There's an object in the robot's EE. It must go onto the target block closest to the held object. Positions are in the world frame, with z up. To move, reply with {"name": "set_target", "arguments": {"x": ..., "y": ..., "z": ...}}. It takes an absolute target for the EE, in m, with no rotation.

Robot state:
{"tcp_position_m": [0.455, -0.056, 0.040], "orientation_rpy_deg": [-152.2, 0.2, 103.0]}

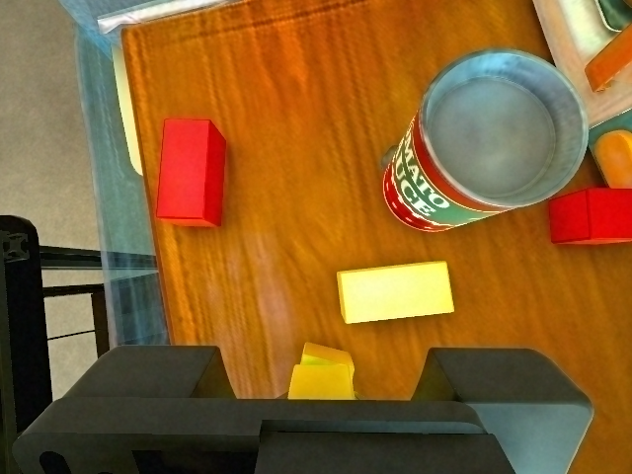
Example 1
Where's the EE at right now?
[0.455, -0.056, 0.040]
